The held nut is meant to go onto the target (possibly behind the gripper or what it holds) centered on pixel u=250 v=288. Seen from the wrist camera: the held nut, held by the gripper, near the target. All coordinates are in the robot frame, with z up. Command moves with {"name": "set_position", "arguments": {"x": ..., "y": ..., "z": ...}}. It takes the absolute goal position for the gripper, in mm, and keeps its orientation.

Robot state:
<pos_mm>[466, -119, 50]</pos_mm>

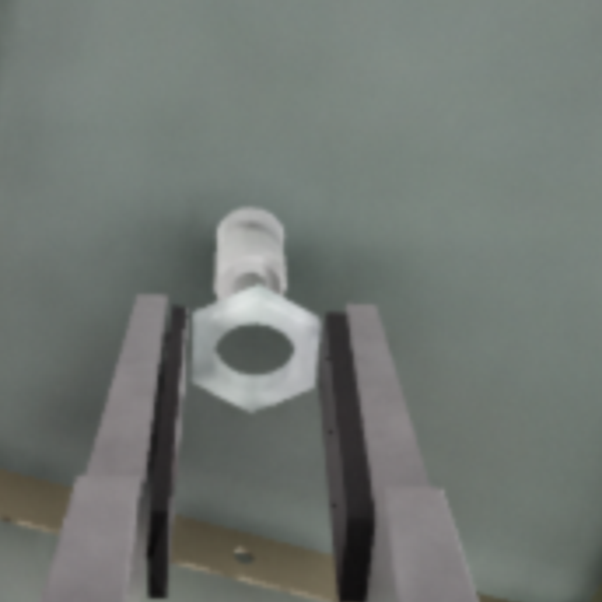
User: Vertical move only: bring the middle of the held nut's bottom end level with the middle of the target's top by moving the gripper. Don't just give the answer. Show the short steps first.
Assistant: Now at [466, -119, 50]
Move by [0, 0, -20]
x: 466 + 0 = 466
y: -119 + 0 = -119
z: 50 - 20 = 30
=> {"name": "set_position", "arguments": {"x": 466, "y": -119, "z": 30}}
